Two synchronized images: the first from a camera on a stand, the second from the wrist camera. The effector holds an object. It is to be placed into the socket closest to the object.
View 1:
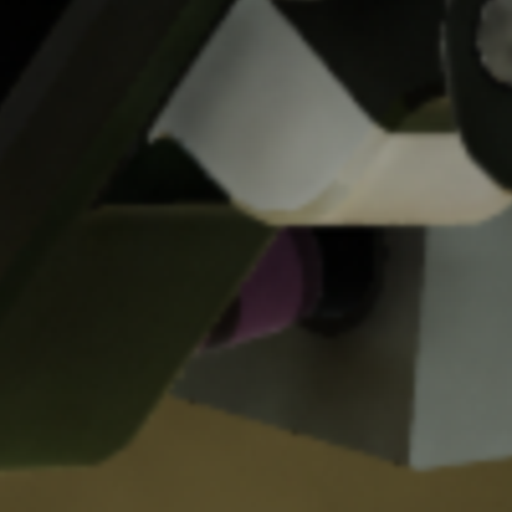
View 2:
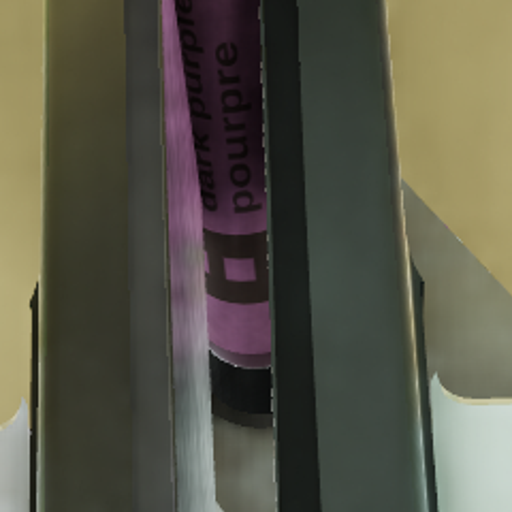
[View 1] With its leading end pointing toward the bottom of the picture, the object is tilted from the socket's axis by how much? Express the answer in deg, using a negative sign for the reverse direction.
-8
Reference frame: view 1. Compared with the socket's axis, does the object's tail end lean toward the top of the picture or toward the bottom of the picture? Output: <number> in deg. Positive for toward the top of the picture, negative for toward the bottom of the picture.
-8
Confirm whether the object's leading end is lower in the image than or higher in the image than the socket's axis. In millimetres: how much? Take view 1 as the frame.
0.4 mm lower
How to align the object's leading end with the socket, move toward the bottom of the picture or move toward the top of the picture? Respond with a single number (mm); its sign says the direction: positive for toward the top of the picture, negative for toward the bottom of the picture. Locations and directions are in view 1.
0.4
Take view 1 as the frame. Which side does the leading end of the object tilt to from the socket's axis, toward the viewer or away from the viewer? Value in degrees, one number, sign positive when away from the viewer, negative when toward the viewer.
-7
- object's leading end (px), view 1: x=287, y=257
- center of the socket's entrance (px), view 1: x=323, y=246
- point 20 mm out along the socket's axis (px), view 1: x=68, y=276
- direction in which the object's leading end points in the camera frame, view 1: [0.76, -0.24, 0.61]
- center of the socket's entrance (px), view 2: x=262, y=356
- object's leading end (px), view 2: x=257, y=329
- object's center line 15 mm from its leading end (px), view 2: x=239, y=162
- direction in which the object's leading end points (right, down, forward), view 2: [0.10, 0.81, 0.58]
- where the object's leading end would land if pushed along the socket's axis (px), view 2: x=259, y=351
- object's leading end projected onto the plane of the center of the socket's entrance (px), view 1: x=322, y=253
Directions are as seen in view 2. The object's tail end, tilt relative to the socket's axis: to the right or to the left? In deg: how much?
1 degree left
